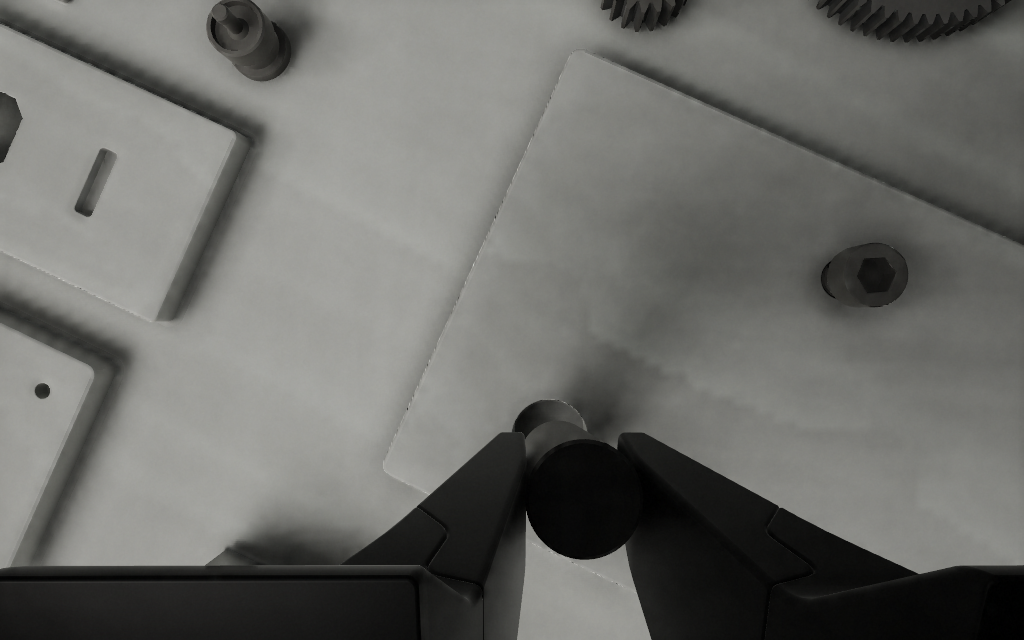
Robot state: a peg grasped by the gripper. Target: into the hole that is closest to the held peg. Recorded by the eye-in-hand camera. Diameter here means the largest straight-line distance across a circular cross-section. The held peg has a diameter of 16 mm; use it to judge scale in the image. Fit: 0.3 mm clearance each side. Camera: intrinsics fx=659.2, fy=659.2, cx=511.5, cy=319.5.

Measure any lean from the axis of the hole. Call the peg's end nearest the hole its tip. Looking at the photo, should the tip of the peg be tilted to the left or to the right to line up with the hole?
To the right.
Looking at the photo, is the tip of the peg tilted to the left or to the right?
To the left.
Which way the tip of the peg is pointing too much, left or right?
It points too much to the left.
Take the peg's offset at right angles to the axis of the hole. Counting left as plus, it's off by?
-1.6 mm
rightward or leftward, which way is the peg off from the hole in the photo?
rightward
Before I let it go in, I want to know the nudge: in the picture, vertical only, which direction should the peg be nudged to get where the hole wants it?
Up
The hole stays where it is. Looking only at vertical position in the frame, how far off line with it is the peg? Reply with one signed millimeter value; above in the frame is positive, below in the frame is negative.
-2.7 mm
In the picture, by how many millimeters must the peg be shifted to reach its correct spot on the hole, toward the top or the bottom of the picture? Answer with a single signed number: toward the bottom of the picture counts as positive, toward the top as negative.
-2.7 mm
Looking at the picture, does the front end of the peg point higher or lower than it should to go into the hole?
lower
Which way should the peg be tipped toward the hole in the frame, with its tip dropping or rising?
rising
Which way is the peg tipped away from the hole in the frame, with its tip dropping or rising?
dropping
